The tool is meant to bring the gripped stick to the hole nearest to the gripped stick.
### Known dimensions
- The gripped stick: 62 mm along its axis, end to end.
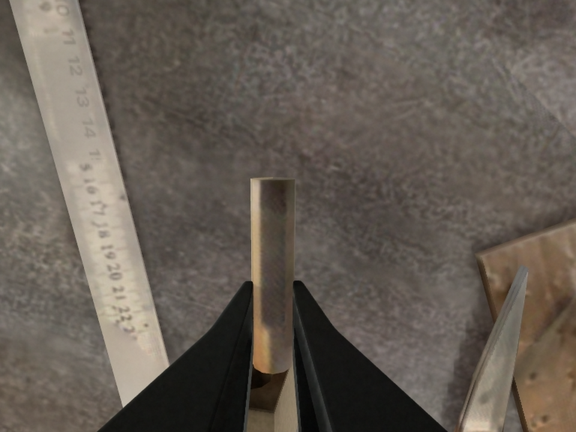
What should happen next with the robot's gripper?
Shift the gripped stick 8.1 mm left and 1.1 mm away from the camera. Then slide it straight in.
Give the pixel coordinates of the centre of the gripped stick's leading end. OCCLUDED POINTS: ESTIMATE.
(272, 361)
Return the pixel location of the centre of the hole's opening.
(249, 374)
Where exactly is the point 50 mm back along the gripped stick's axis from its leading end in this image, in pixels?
(272, 217)
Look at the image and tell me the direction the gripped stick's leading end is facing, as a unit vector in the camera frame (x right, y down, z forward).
[0.00, 0.98, 0.18]
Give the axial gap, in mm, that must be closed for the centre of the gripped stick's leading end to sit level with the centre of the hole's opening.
5.0 mm
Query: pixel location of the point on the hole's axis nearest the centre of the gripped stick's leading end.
(249, 360)
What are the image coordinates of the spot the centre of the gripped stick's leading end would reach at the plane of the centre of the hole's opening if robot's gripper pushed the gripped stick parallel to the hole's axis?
(273, 374)
